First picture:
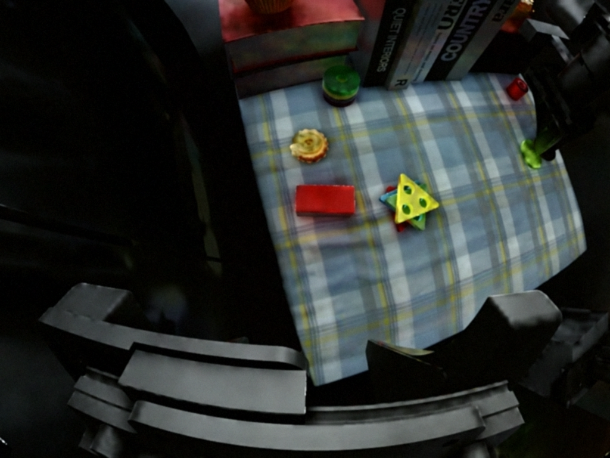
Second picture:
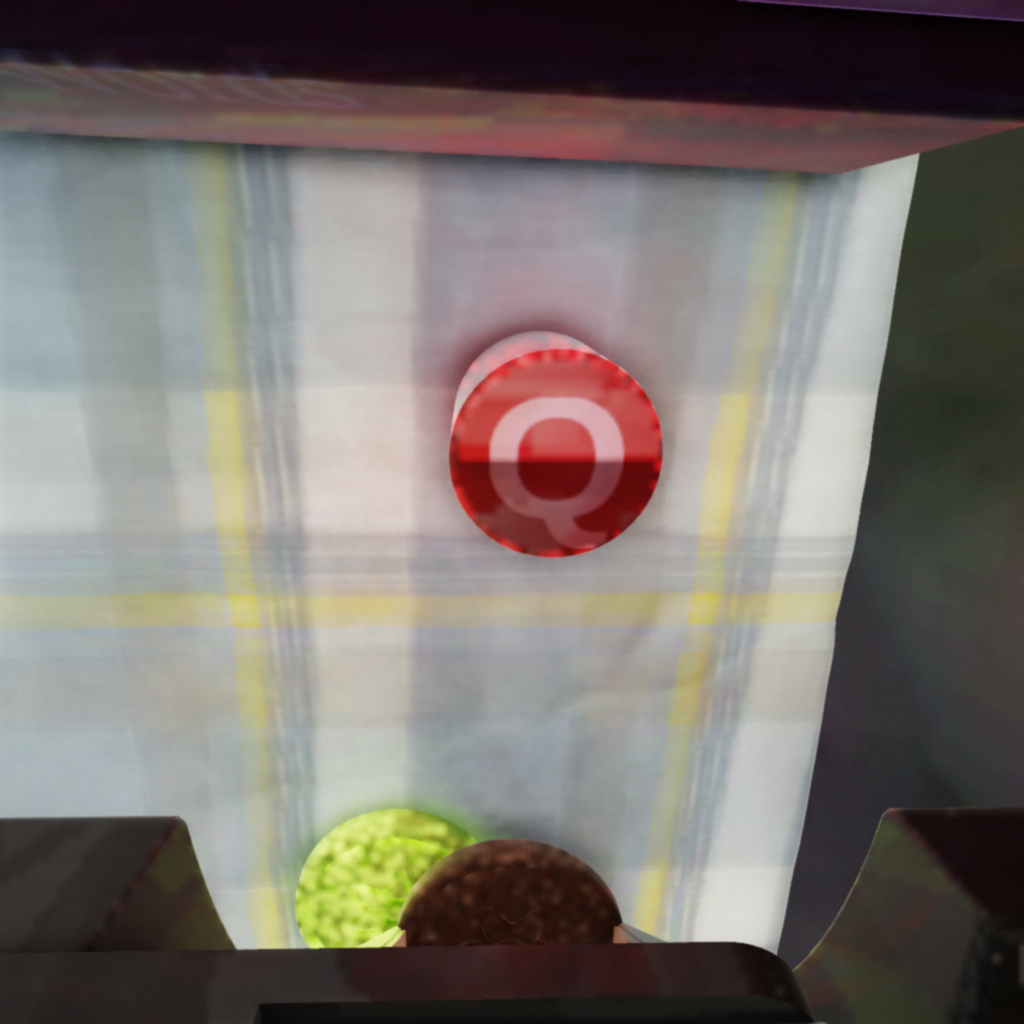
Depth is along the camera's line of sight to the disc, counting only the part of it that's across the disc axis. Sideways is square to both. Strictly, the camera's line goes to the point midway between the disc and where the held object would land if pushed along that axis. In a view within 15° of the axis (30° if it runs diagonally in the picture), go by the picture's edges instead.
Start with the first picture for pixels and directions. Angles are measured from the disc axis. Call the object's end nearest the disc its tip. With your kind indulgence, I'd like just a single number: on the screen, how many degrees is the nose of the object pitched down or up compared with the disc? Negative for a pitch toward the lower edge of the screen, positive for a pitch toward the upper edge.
-13°

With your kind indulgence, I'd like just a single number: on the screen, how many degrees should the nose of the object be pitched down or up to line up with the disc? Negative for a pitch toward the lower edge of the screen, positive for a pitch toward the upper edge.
+13°

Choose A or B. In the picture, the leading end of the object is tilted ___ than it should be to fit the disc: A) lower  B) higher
A

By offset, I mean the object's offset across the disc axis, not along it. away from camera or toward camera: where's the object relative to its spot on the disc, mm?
away from camera, 25 mm

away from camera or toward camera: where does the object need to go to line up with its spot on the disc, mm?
toward camera, 25 mm

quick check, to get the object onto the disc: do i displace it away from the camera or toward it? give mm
toward the camera, 25 mm
